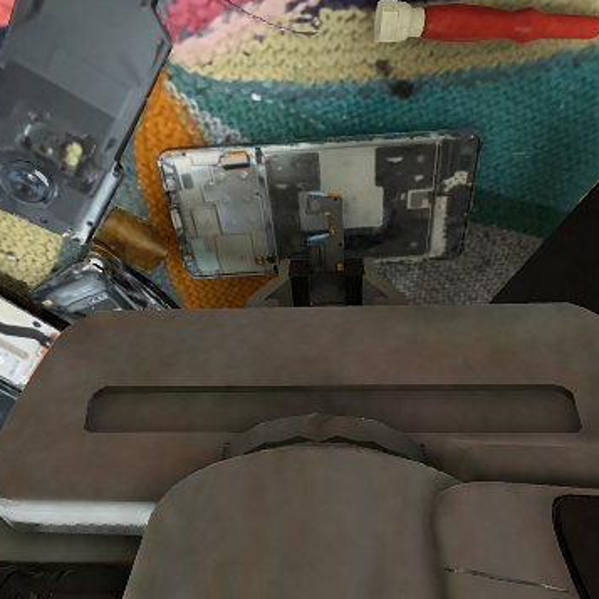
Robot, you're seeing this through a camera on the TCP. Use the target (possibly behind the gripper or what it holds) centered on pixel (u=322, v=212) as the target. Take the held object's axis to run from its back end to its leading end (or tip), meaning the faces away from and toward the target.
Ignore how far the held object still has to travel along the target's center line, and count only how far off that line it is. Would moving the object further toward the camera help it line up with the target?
Yes
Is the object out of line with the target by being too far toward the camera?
No
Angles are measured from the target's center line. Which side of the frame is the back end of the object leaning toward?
Left
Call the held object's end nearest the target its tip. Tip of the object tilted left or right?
Right
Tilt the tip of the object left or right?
Left
